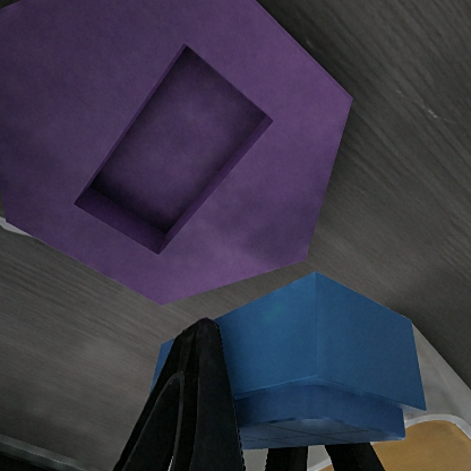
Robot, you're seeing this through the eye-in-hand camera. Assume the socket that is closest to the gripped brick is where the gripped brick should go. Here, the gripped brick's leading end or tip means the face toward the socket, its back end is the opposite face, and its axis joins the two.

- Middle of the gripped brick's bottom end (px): (270, 333)
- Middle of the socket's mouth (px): (169, 164)
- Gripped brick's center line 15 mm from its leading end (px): (266, 394)
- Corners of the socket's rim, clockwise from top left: (184, 42), (273, 120), (158, 255), (73, 204)
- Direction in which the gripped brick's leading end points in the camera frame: [0.06, -0.80, 0.60]
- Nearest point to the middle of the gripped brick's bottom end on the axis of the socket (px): (131, 240)
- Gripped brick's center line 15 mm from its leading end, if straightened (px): (274, 382)
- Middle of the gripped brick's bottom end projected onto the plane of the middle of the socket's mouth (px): (263, 238)
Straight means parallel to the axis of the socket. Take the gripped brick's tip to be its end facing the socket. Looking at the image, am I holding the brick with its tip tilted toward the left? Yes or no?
No
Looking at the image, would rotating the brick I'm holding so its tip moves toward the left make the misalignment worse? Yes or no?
No
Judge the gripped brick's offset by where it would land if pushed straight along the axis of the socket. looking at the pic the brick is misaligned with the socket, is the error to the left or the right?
to the right
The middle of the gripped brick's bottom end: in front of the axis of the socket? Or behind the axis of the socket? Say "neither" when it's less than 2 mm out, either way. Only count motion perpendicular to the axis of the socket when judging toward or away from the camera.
Behind
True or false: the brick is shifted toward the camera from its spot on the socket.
False
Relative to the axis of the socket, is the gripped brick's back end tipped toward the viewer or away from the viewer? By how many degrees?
24° away
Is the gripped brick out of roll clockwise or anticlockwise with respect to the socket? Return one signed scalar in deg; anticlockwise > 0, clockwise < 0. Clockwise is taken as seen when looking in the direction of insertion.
1
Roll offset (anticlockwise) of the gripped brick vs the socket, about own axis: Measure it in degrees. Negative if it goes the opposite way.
1
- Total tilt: 24°
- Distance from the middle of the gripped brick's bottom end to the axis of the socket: 42.9 mm
